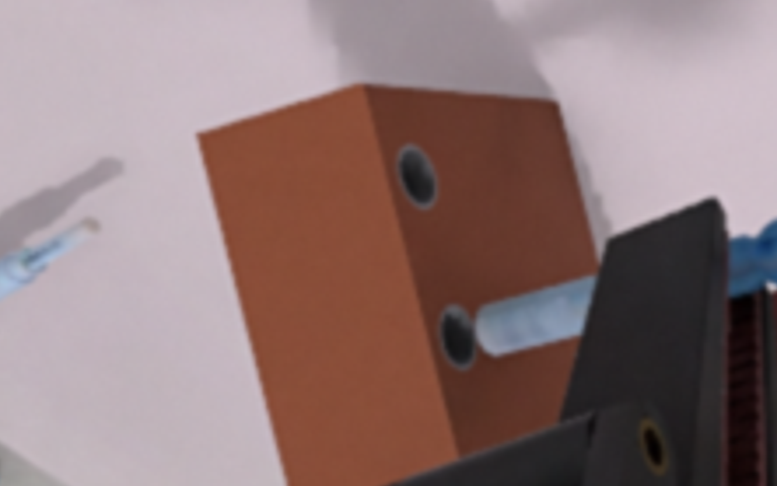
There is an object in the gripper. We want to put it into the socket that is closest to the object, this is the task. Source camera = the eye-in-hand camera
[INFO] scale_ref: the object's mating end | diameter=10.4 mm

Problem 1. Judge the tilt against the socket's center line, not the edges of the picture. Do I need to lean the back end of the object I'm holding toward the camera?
No.

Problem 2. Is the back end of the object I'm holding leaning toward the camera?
Yes.

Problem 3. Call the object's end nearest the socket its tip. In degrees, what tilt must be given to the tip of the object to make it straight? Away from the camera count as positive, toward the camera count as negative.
-8°

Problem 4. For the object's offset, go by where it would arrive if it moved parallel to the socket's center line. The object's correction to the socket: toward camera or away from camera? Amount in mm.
Toward camera, 2.4 mm.

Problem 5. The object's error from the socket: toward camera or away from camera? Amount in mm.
Away from camera, 2.4 mm.
